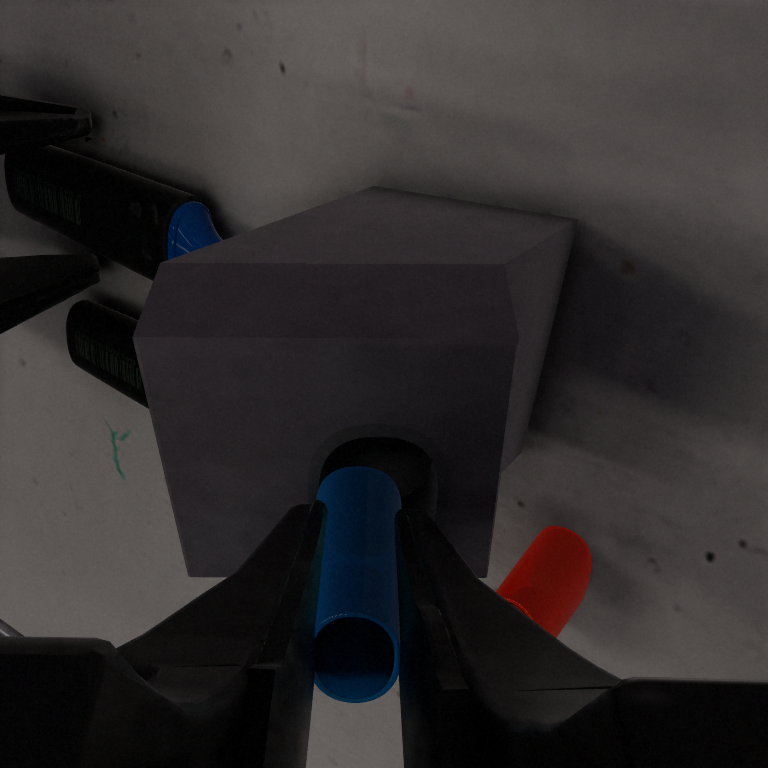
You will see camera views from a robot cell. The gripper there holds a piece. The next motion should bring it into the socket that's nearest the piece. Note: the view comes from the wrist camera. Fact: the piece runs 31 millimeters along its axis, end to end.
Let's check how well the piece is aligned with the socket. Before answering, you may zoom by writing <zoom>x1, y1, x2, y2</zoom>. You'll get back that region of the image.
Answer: <zoom>200, 330, 600, 730</zoom>
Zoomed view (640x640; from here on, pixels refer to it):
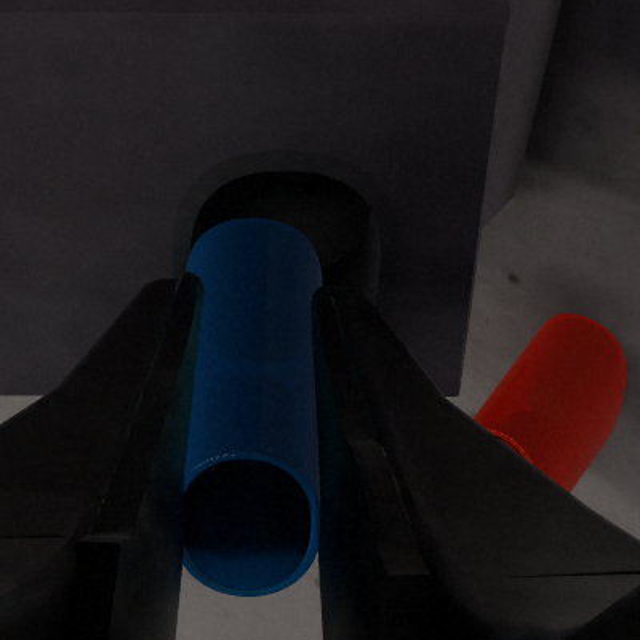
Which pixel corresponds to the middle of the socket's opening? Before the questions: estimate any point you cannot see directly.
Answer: (285, 272)
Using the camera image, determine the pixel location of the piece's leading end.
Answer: (254, 297)
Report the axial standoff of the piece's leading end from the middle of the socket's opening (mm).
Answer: 0.6 mm
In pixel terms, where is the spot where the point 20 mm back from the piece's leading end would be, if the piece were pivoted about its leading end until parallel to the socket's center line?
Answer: (250, 440)
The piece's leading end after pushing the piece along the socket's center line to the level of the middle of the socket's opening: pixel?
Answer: (254, 294)
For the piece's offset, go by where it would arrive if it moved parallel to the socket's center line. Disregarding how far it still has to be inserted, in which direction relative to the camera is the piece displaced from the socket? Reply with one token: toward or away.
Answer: away
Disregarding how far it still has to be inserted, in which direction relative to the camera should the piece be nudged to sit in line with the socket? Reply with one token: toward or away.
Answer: toward
